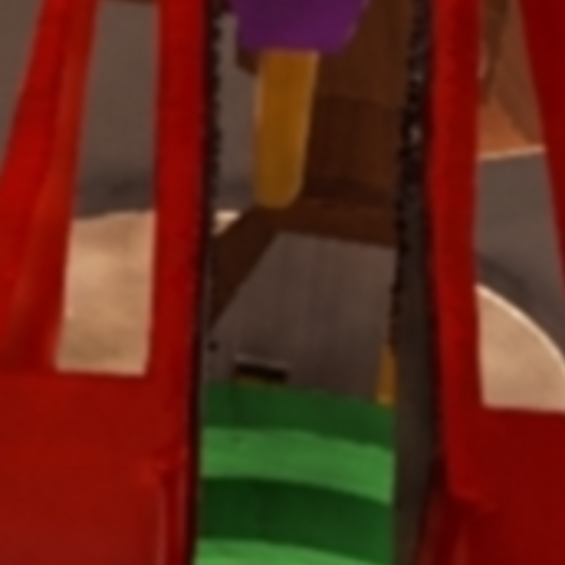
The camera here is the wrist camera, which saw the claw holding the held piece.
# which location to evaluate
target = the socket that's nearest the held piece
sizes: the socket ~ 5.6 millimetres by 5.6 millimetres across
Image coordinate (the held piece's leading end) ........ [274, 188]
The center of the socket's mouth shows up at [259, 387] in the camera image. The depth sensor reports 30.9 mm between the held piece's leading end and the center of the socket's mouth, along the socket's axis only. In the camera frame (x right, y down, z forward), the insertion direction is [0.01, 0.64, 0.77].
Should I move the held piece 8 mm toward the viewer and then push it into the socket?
No. Swing the held piece's back end 4 deg away from the viewer, pivoting on its leading end. Turn it 7 deg clockwise, as seen from its back end. Then make that move, and push it straight in.
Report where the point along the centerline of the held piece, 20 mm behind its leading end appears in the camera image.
[283, 96]
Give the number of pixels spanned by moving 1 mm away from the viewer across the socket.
8.4
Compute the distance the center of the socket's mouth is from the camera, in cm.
23.8 cm
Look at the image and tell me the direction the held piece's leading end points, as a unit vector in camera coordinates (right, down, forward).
[0.00, 0.58, 0.81]
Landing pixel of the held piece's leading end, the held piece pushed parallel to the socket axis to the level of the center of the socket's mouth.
[264, 321]
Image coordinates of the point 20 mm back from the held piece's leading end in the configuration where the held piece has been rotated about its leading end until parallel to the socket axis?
[281, 84]
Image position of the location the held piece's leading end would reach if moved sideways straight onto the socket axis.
[267, 258]
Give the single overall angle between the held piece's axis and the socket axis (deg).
4
